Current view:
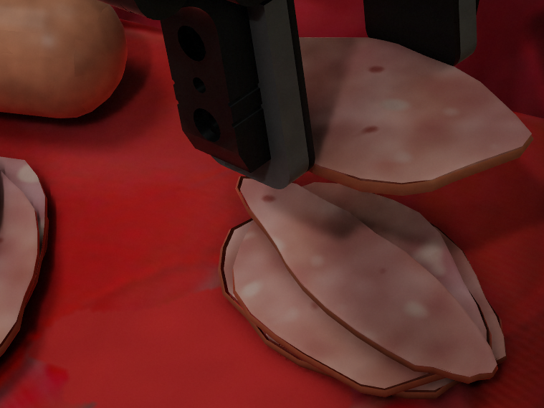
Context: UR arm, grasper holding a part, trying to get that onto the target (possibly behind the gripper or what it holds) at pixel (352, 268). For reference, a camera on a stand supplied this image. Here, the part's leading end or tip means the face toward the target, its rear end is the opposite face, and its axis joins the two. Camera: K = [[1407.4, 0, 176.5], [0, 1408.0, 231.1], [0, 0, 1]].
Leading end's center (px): (357, 114)
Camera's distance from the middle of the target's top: 29.1 cm
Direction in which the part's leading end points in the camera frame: [0.13, 0.78, 0.61]
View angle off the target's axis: 40°
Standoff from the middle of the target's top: 40.1 mm
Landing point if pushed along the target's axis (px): (363, 255)
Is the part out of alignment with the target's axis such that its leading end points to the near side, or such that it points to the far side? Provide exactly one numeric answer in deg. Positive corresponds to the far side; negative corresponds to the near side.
-10
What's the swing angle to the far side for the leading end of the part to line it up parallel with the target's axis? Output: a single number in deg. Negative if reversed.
10
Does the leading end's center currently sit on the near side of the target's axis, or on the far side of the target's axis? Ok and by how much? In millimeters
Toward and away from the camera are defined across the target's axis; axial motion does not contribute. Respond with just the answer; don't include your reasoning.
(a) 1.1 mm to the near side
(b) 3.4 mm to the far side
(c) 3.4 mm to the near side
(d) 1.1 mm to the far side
b
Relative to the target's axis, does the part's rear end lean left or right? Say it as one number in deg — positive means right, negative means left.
-1
